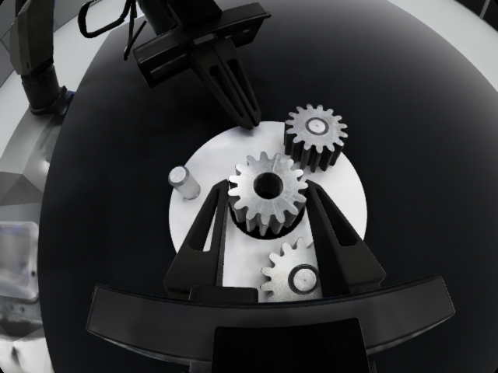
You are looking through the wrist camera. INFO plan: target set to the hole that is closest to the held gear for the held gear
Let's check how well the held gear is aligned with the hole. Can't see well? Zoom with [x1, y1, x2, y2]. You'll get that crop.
[190, 130, 350, 290]
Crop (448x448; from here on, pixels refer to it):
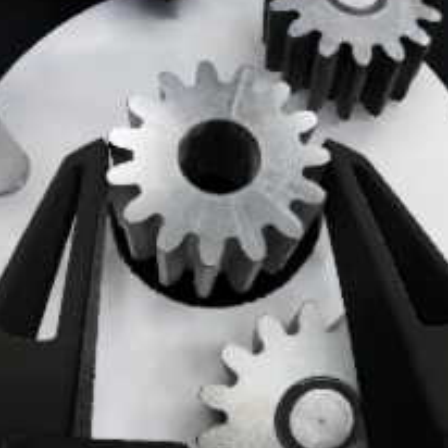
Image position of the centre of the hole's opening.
[215, 200]
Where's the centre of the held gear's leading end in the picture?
[211, 204]
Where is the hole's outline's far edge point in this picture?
[207, 105]
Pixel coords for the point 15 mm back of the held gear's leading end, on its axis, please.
[215, 178]
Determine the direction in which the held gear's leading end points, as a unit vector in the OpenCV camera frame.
[0.02, 0.42, 0.91]
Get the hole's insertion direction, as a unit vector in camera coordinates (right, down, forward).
[0.10, 0.41, 0.90]
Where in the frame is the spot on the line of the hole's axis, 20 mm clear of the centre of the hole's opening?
[212, 165]
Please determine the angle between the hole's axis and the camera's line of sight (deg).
20
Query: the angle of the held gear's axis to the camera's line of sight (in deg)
20
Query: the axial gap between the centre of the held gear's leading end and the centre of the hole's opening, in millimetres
3.7
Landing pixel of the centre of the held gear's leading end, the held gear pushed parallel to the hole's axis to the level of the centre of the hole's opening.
[212, 210]
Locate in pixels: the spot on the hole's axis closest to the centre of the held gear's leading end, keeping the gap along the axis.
[214, 194]
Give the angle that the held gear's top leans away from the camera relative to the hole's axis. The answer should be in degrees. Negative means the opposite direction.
0
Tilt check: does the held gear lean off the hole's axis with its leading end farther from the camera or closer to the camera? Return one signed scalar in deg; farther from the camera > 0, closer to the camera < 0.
0
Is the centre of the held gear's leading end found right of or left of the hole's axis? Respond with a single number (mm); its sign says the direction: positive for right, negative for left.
-0.9
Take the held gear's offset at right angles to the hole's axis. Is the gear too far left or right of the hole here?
left
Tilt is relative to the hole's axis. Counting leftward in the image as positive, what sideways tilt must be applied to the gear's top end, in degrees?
5°
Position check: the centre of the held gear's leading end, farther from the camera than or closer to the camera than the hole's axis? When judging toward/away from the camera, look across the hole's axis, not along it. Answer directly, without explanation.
closer
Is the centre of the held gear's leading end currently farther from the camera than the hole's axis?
no
